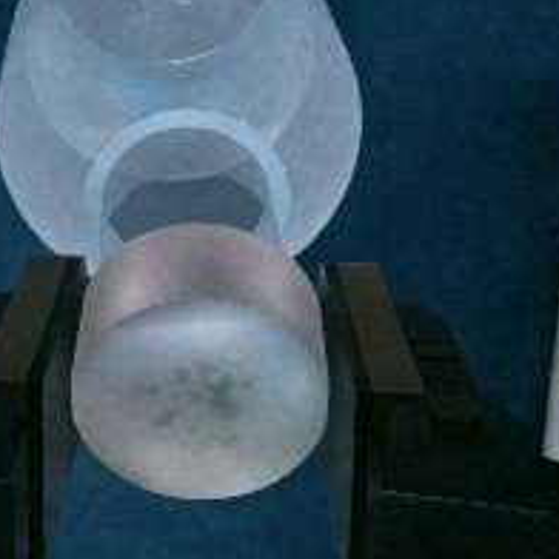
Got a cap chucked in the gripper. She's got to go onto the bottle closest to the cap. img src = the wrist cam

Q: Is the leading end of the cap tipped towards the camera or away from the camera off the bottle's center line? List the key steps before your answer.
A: If it were straight, the cap would be seen about 34° from end-on
It's seen about 38° from end-on
Its rear end leans 38 - 34 = 4° away from the camera, so its leading end points towards the camera
=> Towards

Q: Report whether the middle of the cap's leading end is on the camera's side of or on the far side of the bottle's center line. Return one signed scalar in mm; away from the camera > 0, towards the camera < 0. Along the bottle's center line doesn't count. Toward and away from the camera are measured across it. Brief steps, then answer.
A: Leading end at (200, 323), bottle at (185, 203)
Gap along the axis ≈ 31.6 mm
Pushed straight on, it lands at (187, 200)
Its miss has a component of 3.3 px towards the camera
Scale that way ≈ 5.95 px/mm
Offset = 3.3 / 5.95 = 0.6 mm
=> -0.6

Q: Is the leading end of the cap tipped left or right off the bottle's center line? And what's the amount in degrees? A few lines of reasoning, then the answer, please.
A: Leading end at (200, 323)
10 mm back along its center line: (199, 376)
If it were straight, that would be at (205, 372)
The difference has a component of 6.3 px left
At about 8.5 px/mm, that's 6.3 / 8.5 = 0.7 mm
Its rear end leans asin(0.7 / 10) = 4° that way, so its leading end points right
=> Right, 4°

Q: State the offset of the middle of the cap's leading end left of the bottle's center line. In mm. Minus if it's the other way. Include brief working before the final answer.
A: Leading end at (200, 323), bottle at (185, 203)
Gap along the axis ≈ 31.6 mm
Pushed straight on, it lands at (187, 200)
Its miss has a component of 2.3 px right
Scale that way ≈ 6.74 px/mm
Offset = 2.3 / 6.74 = 0.3 mm
=> -0.3
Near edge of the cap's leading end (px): (189, 222)
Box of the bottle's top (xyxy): [80, 108, 289, 293]
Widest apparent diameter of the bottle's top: 210 px
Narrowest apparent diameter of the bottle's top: 183 px
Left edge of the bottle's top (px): (81, 214)
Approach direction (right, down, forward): [-0.02, -0.36, 0.93]
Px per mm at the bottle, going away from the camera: 5.9
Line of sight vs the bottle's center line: 29°
